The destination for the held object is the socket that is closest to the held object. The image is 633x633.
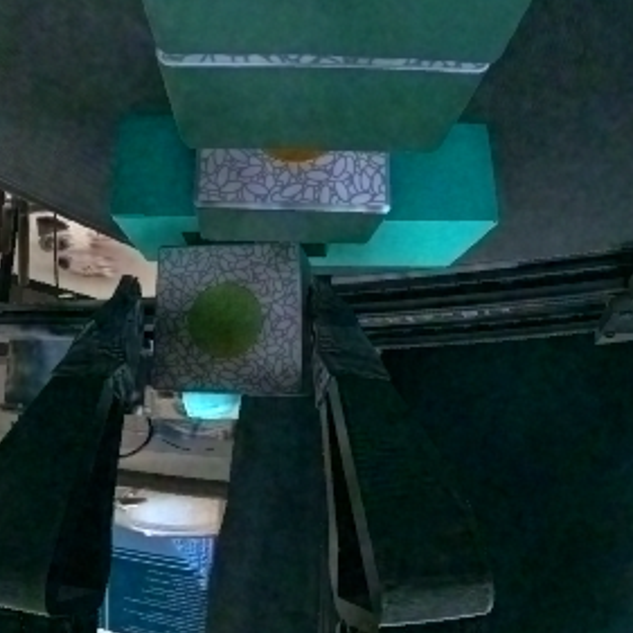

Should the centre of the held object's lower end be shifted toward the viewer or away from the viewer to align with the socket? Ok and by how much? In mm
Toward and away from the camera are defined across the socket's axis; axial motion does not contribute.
Hard to tell from this view: somewhere between 1.0 mm away and 11.0 mm away. A closer look or another angle would help.

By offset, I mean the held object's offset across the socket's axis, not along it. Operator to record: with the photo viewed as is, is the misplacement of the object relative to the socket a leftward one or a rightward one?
Leftward

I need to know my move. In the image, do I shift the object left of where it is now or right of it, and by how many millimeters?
Right of it, 5.6 mm

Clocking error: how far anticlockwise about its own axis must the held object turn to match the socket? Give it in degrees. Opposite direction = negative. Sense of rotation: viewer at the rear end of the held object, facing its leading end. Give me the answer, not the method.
-11

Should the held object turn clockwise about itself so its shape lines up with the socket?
Yes

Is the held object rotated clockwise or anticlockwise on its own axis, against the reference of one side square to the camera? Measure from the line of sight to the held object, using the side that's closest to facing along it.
Anticlockwise

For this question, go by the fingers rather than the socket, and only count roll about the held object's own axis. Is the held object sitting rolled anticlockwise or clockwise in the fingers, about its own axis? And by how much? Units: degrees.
Anticlockwise, 13°
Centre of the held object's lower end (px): (236, 253)
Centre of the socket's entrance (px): (258, 245)
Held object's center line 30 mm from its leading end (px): (233, 367)
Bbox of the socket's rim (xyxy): [180, 230, 334, 257]
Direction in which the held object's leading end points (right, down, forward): [0.02, -0.95, 0.31]
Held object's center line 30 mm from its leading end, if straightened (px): (232, 367)
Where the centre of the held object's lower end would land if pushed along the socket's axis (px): (237, 240)
